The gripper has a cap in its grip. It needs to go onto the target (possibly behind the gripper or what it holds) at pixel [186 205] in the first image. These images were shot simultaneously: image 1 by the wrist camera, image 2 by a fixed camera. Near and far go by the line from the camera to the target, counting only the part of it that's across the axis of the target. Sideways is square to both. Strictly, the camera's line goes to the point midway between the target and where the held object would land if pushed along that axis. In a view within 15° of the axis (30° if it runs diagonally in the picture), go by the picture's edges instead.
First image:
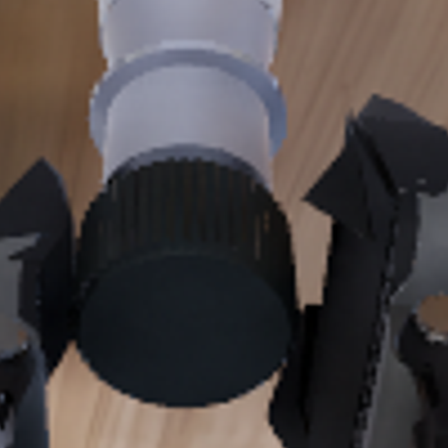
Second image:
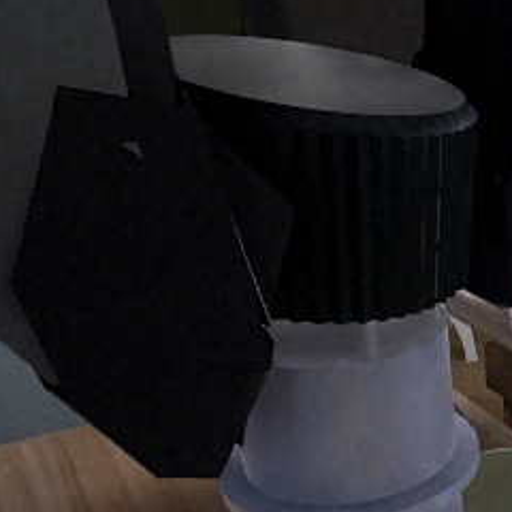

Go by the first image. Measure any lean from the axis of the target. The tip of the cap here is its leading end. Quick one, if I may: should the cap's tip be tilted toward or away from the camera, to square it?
Toward
